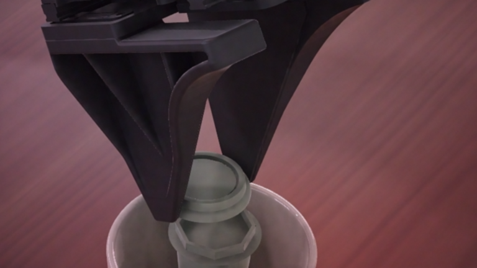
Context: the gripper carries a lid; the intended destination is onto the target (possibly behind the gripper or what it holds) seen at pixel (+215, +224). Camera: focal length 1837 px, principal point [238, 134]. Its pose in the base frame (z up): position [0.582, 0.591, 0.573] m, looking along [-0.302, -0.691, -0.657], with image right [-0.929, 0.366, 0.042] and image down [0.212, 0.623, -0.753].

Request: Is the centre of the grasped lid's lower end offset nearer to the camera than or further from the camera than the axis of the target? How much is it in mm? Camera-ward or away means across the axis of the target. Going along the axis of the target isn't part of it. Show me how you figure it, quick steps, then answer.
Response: Bottom at [202, 191], target at [215, 224]
Gap along the axis ≈ 14.8 mm
Pushed straight on, it lands at [201, 219]
Its miss has a component of 3.5 px further from the camera
Scale that way ≈ 1.83 px/mm
Offset = 3.5 / 1.83 = 1.9 mm
=> Further, 1.9 mm
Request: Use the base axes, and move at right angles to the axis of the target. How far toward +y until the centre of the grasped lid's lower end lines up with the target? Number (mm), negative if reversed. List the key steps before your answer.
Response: Move to the right ≈ 5.2 mm, along [-0.92, 0.38, 0.00]
Move further from the camera ≈ -1.9 mm, along [-0.38, -0.92, 0.00]
y: 5.2 × 0.38 + -1.9 × -0.92 = 3.7 mm
=> 3.7
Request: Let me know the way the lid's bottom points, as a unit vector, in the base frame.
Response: [0.04, 0.04, -1.00]
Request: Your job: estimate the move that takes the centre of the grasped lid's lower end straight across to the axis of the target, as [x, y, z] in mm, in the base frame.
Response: [-4.1, 3.7, 0.0]
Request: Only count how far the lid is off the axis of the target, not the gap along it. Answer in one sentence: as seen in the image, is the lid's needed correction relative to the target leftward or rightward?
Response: Its needed correction is rightward.
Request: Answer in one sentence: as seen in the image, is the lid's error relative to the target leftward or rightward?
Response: Its error is leftward.
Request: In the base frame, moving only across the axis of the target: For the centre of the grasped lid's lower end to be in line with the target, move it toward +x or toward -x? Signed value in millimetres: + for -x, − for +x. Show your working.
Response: Move to the right ≈ 5.2 mm, along [-0.92, 0.38, 0.00]
Move further from the camera ≈ -1.9 mm, along [-0.38, -0.92, 0.00]
x: 5.2 × -0.92 + -1.9 × -0.38 = -4.1 mm
=> 4.1
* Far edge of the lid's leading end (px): [204, 161]
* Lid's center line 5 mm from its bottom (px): [203, 181]
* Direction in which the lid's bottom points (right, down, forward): [-0.07, 0.78, 0.62]
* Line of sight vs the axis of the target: 46°
